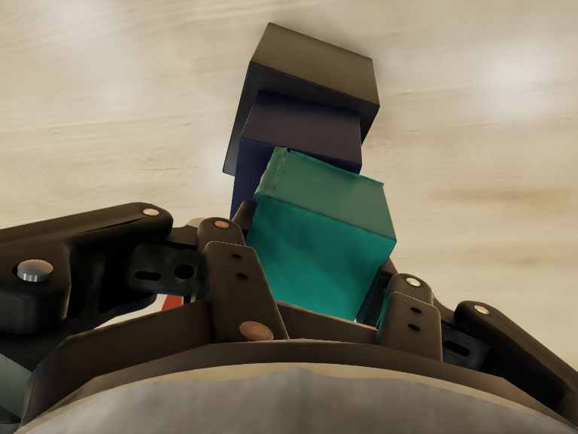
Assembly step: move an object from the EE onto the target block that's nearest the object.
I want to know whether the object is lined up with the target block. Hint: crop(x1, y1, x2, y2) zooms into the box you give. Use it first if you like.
crop(180, 120, 460, 400)
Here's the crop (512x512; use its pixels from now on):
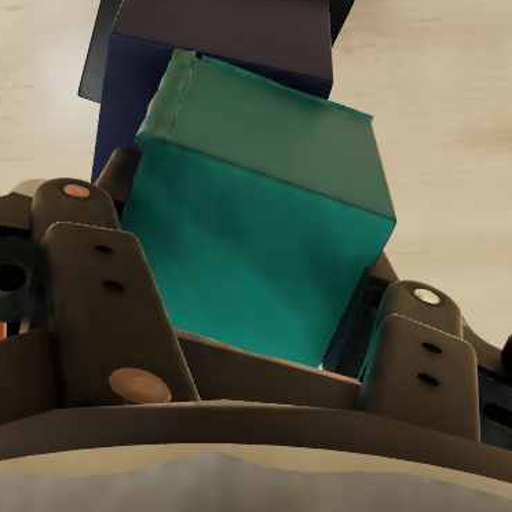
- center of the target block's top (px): [201, 147]
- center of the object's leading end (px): [240, 167]
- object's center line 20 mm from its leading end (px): [235, 210]
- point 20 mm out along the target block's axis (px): [191, 202]
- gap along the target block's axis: 5 mm
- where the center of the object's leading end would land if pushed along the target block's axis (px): [241, 153]
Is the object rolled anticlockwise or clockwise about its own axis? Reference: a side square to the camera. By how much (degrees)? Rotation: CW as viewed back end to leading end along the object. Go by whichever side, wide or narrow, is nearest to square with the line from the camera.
14 deg clockwise
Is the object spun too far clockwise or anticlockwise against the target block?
clockwise
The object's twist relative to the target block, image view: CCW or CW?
CW
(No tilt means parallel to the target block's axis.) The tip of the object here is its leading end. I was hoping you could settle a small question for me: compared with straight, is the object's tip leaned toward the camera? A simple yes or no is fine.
No
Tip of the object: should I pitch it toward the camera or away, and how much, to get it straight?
Toward, 12°
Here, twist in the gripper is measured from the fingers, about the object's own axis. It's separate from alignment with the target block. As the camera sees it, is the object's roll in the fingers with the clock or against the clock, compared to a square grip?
with the clock
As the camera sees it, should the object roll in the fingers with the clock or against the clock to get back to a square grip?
against the clock
